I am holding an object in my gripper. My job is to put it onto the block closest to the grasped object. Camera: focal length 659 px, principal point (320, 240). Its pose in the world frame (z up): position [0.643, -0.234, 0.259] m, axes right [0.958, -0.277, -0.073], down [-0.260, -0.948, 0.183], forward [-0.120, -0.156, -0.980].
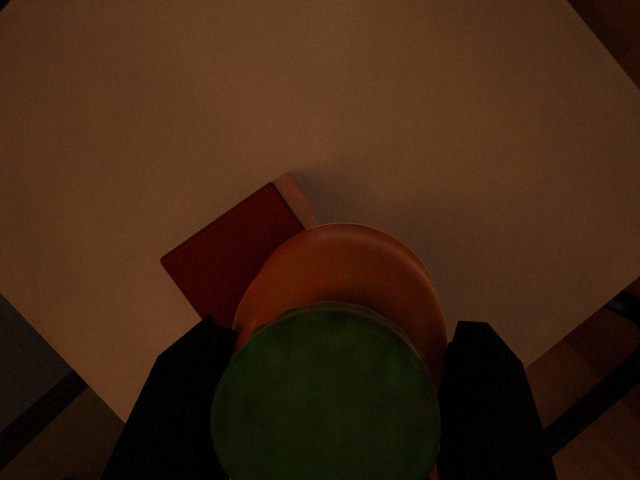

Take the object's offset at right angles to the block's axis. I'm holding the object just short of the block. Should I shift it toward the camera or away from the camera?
I should shift it away from the camera.
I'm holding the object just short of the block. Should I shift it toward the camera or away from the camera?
I should shift it away from the camera.
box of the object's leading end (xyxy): [252, 221, 439, 396]
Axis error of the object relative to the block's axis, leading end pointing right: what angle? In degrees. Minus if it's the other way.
0
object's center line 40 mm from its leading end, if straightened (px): (333, 397)
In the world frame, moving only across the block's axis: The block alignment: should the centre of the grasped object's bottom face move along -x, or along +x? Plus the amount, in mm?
-x, 11.0 mm
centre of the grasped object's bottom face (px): (344, 312)
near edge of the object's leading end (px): (365, 223)
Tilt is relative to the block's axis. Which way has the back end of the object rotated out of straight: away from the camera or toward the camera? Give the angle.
Away from the camera, 5°
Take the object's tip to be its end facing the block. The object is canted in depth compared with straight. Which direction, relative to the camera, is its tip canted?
Toward the camera
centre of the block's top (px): (299, 342)
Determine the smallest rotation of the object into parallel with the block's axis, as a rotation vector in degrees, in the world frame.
[-4, 3, 0]
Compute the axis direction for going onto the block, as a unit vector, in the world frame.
[0.00, 0.00, -1.00]
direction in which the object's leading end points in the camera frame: [0.09, -0.26, 0.96]
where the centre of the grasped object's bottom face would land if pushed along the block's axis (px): (345, 307)
